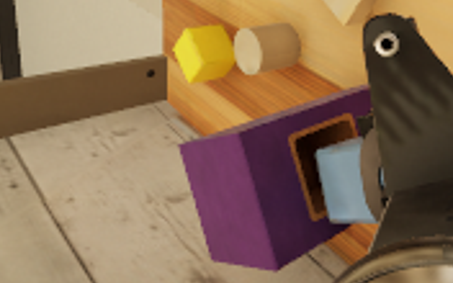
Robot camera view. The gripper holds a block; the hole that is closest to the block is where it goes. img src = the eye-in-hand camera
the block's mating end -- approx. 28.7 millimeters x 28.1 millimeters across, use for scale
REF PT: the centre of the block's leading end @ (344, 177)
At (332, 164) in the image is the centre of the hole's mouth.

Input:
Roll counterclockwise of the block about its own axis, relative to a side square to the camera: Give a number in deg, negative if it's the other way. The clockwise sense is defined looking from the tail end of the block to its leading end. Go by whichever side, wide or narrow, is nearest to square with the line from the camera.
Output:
+11.7
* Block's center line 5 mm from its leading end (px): (353, 176)
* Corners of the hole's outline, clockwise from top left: (293, 139), (348, 117), (368, 185), (315, 215)
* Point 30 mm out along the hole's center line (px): (387, 159)
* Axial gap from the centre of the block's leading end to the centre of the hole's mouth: 1.1 mm
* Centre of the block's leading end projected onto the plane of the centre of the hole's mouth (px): (342, 177)
